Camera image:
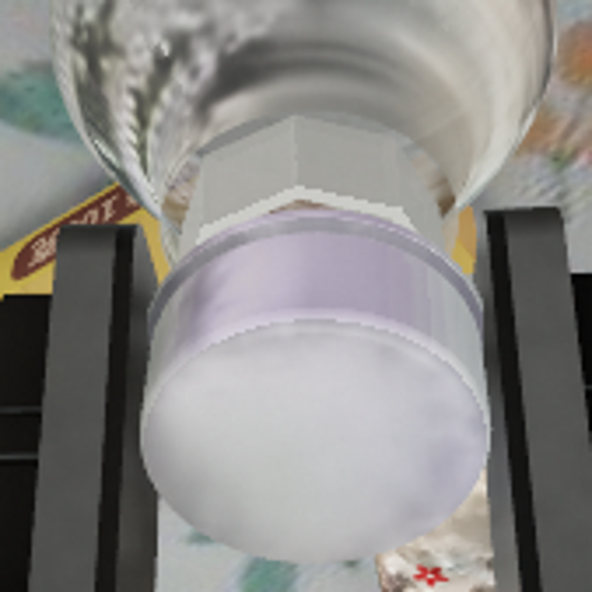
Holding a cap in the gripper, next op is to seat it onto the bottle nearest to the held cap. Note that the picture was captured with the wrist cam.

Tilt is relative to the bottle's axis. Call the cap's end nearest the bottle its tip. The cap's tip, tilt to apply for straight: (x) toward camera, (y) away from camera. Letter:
x
